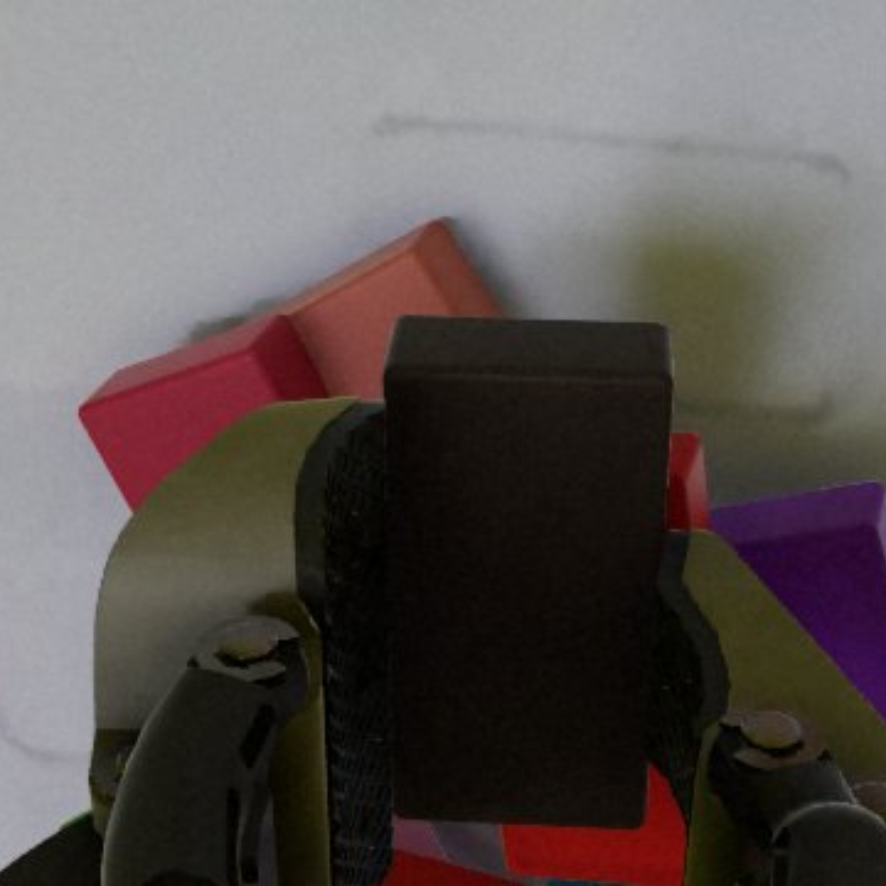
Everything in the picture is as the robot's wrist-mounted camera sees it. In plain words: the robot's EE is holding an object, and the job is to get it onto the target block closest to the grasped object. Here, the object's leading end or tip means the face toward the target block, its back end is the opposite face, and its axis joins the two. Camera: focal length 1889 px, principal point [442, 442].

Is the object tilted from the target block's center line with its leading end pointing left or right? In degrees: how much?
12° left
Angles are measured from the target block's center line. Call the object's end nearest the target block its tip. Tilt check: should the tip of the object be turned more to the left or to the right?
right
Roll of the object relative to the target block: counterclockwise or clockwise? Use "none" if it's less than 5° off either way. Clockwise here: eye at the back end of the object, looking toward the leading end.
Clockwise
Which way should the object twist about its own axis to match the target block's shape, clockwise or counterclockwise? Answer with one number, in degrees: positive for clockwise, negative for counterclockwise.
-9
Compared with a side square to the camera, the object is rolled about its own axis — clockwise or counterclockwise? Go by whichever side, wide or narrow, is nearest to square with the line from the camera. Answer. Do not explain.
Counterclockwise
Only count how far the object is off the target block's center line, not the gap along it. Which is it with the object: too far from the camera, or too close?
Too close to the camera, 20.7 mm.
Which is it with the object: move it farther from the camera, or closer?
Move it farther from the camera, 20.7 mm.
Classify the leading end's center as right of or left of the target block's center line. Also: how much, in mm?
13.3 mm left
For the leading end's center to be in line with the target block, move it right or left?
Right
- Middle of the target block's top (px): [587, 694]
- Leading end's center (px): [526, 551]
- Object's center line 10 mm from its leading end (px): [523, 602]
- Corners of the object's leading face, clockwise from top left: [392, 310], [671, 318], [643, 763], [400, 752]
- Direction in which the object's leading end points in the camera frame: [0.07, -0.50, 0.86]
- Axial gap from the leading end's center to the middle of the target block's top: 7.6 mm
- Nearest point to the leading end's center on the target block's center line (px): [573, 731]
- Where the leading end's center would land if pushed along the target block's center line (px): [542, 519]
